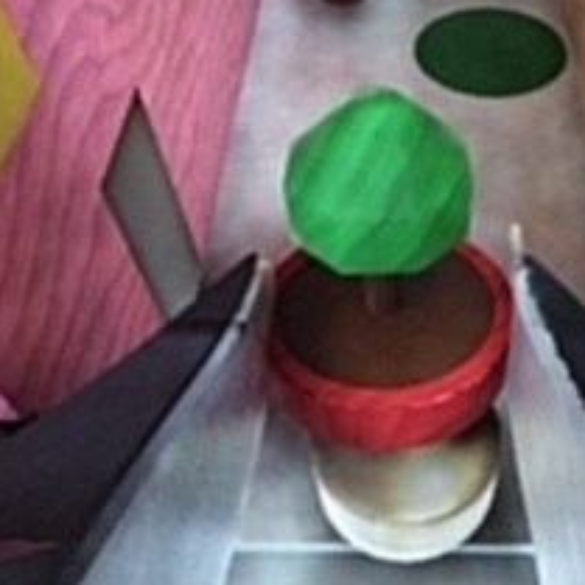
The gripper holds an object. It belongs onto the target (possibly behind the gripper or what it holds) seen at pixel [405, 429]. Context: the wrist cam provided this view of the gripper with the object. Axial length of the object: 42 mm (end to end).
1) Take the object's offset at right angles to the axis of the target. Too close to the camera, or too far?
Too far.

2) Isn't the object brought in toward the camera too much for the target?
No

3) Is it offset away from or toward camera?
Away

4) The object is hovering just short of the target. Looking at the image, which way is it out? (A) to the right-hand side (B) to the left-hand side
B

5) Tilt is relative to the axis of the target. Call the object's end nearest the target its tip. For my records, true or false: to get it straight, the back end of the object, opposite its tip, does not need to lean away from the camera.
True

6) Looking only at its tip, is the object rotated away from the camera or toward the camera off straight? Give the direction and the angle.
Toward the camera, 7°

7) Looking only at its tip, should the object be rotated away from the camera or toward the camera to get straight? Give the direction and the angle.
Away from the camera, 7°
